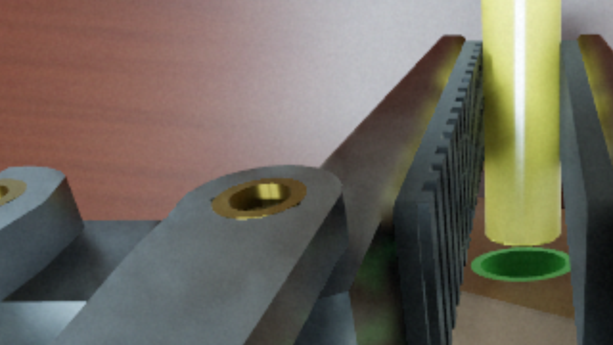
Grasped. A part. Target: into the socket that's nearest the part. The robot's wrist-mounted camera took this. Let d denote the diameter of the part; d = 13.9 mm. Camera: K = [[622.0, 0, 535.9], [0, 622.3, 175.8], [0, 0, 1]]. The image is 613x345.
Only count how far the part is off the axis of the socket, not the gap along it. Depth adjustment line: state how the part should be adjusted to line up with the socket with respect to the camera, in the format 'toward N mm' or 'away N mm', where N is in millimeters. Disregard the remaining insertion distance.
away 9.3 mm
